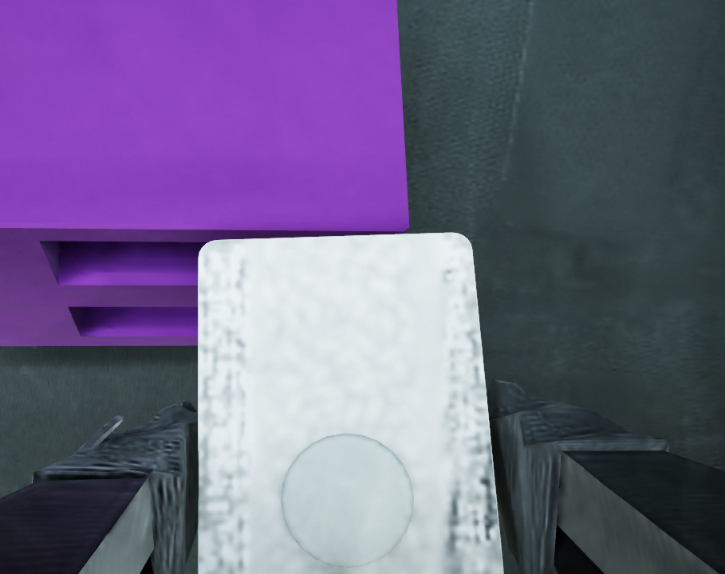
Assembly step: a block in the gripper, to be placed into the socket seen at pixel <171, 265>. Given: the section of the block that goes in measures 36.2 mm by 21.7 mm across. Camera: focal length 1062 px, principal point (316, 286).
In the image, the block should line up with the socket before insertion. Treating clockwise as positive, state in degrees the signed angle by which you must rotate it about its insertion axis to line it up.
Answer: +7°
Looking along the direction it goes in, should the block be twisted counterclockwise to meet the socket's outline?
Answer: No.
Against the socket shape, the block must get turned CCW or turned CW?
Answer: CW
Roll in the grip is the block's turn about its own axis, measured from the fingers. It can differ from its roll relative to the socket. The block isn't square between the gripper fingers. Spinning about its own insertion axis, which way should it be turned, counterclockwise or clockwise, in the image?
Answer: clockwise
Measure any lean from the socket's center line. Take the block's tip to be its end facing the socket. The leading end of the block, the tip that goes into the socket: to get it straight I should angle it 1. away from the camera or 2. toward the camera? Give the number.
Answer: 2
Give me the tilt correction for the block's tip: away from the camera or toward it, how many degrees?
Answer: Toward the camera, 5°
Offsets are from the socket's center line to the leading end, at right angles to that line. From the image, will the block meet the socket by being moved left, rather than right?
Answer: Yes
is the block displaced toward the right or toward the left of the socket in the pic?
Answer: toward the right
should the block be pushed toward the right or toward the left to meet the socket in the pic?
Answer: toward the left
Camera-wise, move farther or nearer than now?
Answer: Farther
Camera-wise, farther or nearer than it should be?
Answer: Nearer
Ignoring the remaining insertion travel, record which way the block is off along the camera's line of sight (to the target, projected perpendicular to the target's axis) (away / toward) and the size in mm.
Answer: Toward, 13.4 mm
